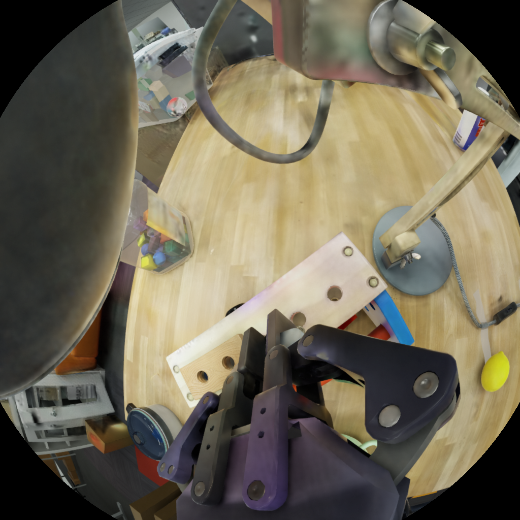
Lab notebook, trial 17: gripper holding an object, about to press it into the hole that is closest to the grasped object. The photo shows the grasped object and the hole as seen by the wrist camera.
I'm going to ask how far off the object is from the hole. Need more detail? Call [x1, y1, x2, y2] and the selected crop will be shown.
[250, 300, 350, 400]
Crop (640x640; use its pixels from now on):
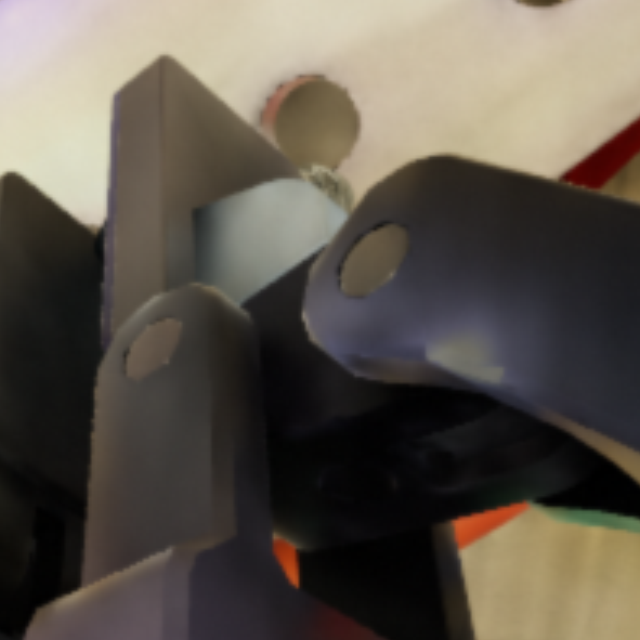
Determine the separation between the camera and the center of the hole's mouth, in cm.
18.9 cm
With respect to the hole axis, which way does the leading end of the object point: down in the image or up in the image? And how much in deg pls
Unclear from this view: somewhere between 29.0 degrees up and 33.0 degrees down. I'd look again from closer, or from another side.
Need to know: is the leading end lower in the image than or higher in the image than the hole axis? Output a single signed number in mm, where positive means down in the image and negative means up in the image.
+10.3
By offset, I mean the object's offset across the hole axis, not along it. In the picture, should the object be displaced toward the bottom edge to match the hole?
No
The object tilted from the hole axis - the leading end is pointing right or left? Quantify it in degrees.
Unclear from this view: somewhere between 22.0 degrees left and 40.0 degrees right. I'd look again from closer, or from another side.
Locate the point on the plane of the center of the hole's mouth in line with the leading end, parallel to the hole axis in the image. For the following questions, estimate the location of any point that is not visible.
(333, 196)
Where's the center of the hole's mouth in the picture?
(309, 125)
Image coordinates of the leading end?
(326, 198)
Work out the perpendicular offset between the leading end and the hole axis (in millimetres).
10.8
